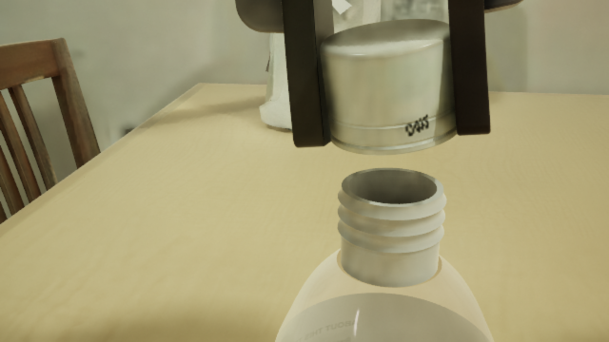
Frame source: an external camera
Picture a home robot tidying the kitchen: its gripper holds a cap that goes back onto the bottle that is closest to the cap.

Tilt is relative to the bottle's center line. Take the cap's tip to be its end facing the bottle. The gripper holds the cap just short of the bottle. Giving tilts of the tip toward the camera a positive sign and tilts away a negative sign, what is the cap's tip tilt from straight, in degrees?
-4.4°
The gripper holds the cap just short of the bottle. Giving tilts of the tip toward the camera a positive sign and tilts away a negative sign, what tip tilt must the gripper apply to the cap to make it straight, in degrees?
+4.4°
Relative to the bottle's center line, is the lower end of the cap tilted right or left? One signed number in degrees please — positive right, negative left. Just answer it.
+7.7
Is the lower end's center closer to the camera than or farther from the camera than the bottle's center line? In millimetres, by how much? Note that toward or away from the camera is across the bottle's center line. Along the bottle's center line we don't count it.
Farther, 3.3 mm
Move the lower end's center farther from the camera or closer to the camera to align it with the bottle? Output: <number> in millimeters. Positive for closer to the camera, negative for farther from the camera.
+3.3
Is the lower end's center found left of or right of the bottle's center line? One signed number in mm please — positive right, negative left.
+0.1
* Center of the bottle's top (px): (392, 185)
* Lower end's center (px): (395, 128)
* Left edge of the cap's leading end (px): (329, 134)
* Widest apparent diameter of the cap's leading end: 134 px
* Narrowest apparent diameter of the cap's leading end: 49 px
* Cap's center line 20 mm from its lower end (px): (386, 48)
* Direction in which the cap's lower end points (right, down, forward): [0.15, 0.90, 0.41]
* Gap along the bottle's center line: 13.7 mm
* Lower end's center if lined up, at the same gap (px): (394, 132)
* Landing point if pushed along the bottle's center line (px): (392, 180)
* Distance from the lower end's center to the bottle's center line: 3.3 mm
